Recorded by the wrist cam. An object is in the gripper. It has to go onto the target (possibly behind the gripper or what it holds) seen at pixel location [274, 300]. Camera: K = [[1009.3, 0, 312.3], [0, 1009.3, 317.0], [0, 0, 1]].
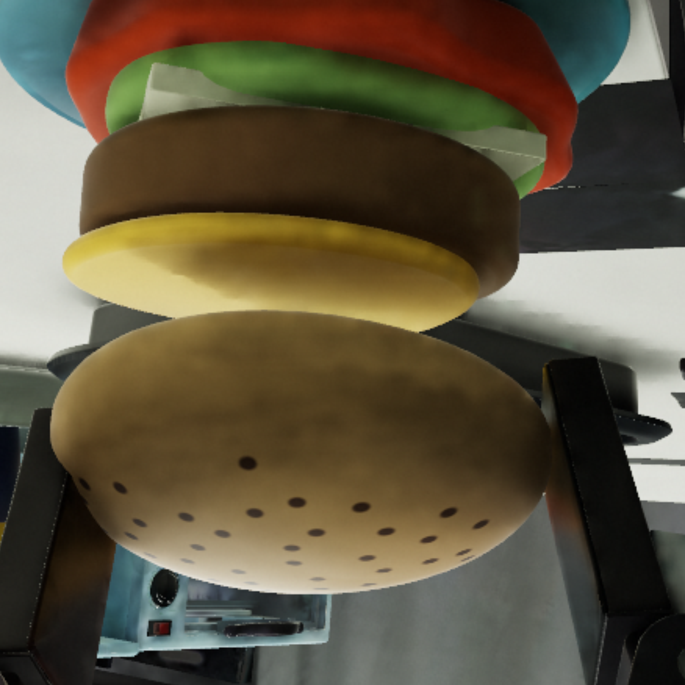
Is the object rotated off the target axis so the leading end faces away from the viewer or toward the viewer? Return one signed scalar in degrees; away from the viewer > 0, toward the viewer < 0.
19

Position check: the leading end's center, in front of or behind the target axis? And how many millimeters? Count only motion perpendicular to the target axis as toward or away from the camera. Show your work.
Leading end at (304, 418), target at (274, 300)
Gap along the axis ≈ 19.0 mm
Pushed straight on, it lands at (315, 289)
Its miss has a component of 14.6 px toward the viewer
Scale that way ≈ 1.53 px/mm
Offset = 14.6 / 1.53 = 9.5 mm
So: In front, 9.5 mm
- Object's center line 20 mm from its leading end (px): (294, 554)
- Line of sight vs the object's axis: 64 deg
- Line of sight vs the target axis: 77 deg
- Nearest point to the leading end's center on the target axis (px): (263, 421)
